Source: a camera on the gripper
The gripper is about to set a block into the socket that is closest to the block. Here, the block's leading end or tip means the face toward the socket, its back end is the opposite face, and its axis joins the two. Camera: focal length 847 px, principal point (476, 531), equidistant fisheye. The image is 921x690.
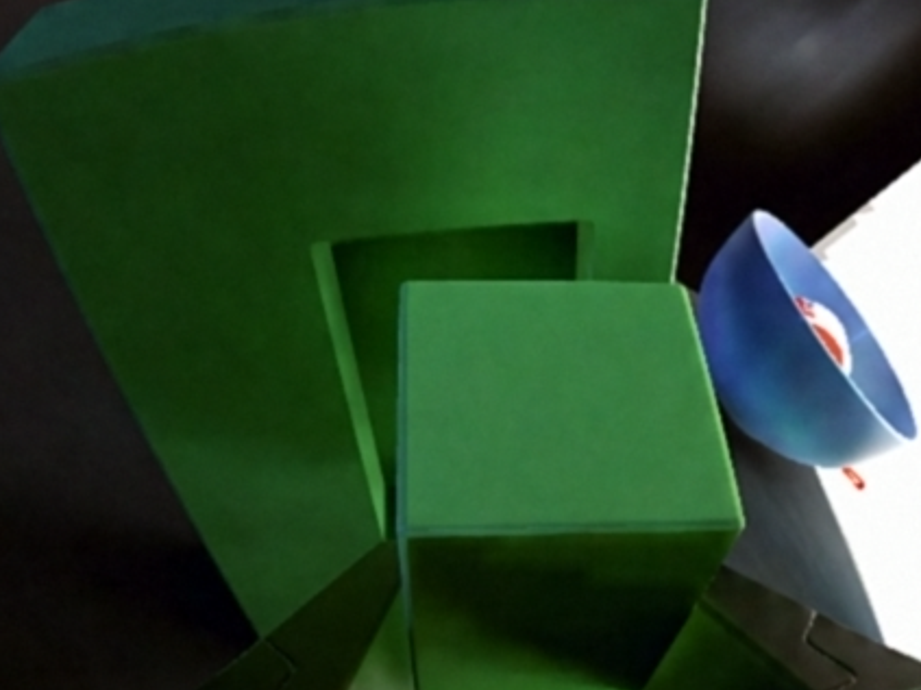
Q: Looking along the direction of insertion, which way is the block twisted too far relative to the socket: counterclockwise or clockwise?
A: clockwise
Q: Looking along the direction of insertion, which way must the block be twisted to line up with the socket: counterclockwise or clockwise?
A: counterclockwise
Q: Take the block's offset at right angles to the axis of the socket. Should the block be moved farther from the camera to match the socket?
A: Yes
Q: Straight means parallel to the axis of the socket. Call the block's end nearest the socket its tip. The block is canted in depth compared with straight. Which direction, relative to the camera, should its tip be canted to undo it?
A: Away from the camera
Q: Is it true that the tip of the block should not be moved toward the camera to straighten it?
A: Yes
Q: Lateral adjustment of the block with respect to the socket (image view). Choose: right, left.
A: Left
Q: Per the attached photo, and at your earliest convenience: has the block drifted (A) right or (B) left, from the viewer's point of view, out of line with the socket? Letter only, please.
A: A
